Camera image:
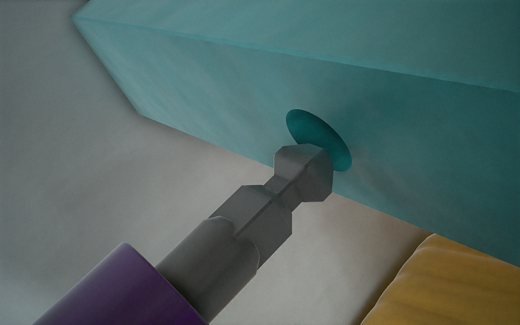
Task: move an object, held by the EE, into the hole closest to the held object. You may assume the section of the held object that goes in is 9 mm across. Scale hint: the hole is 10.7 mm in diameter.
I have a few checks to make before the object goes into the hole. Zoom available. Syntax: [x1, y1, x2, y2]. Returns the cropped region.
[130, 55, 400, 325]
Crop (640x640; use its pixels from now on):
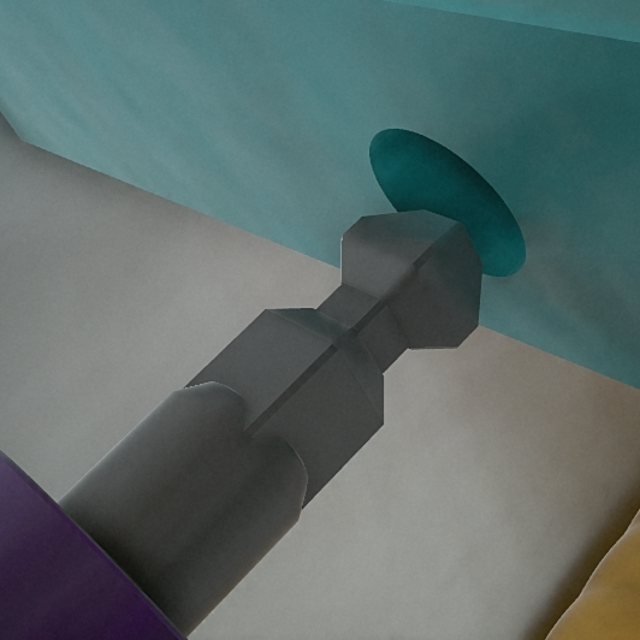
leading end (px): [455, 235]
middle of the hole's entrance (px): [445, 204]
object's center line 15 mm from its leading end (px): [261, 429]
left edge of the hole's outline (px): [372, 138]
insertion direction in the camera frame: [0.66, -0.68, 0.34]
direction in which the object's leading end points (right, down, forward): [0.69, -0.66, 0.31]
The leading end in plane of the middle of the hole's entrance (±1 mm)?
yes
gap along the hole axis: 0.8 mm
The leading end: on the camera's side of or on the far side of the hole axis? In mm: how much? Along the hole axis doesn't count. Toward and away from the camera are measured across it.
far side, 0.3 mm
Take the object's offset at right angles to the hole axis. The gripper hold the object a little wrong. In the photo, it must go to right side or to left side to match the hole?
Left side
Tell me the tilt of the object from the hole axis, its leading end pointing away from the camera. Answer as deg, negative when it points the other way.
-1
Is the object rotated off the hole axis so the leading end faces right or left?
right
